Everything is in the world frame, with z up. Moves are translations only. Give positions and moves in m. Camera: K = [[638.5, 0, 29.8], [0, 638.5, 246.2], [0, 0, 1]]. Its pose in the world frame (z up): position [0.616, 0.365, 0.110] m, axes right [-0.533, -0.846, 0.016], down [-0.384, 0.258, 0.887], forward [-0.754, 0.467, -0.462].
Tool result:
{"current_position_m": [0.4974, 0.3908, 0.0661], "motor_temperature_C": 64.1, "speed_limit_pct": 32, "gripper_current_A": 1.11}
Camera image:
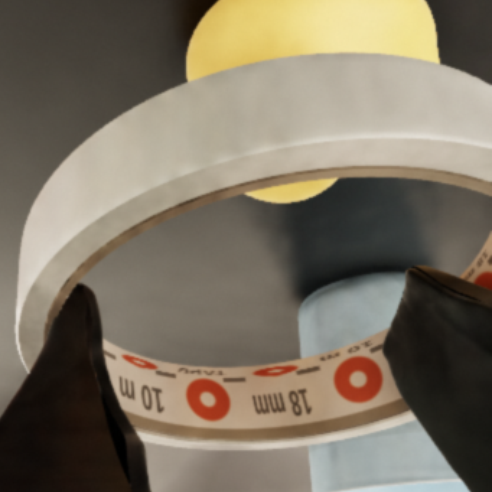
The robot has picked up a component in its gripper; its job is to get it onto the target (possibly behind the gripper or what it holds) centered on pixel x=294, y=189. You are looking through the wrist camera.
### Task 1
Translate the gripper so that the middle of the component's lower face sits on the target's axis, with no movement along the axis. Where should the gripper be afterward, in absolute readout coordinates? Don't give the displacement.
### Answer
[0.4937, 0.3825, 0.0661]
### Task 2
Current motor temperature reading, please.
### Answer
64.1 C
